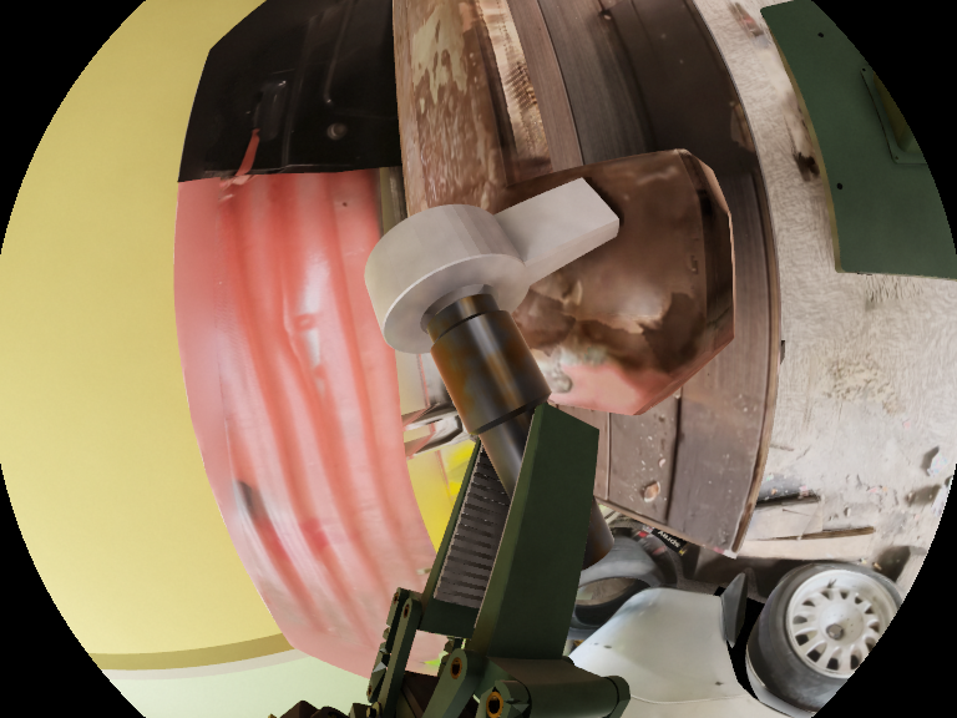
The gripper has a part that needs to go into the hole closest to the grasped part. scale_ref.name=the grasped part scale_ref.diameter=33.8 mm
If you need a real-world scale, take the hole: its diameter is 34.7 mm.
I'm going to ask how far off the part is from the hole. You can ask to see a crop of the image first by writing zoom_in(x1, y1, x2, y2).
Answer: zoom_in(370, 220, 600, 450)
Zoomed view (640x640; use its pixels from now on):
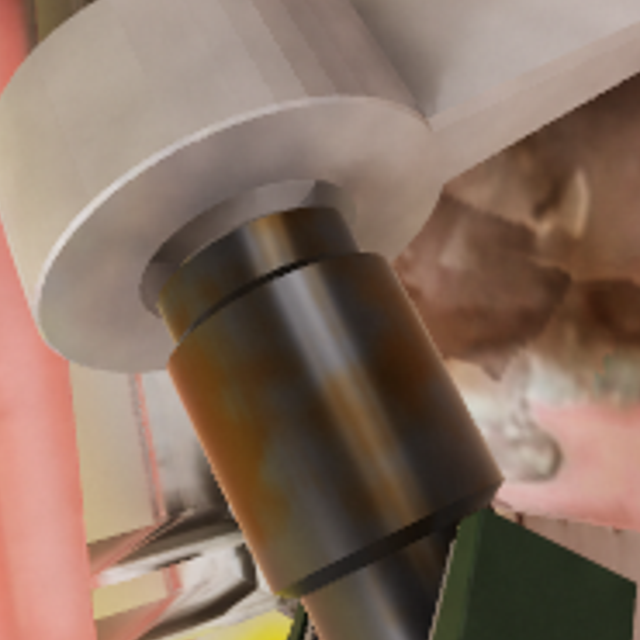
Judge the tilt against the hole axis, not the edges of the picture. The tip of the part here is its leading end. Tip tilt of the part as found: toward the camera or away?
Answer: As found, the tip is tilted 7° toward the camera.
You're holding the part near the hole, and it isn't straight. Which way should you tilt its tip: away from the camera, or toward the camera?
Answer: away
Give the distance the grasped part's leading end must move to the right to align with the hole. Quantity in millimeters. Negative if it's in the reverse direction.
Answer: 0.3
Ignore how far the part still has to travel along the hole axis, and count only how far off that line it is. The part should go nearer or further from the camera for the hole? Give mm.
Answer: Further, 6.6 mm.
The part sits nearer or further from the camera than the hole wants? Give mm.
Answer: Nearer, 6.6 mm.
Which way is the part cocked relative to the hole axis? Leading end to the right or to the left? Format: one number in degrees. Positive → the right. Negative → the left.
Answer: -1
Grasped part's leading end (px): (246, 253)
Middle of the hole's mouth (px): (250, 256)
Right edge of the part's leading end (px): (333, 210)
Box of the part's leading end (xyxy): [157, 197, 333, 304]
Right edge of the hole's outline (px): (356, 206)
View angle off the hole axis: 62°
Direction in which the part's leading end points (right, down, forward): [-0.44, -0.88, 0.21]
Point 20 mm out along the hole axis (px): (305, 370)
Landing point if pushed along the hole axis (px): (239, 237)
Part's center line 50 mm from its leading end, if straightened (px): (403, 580)
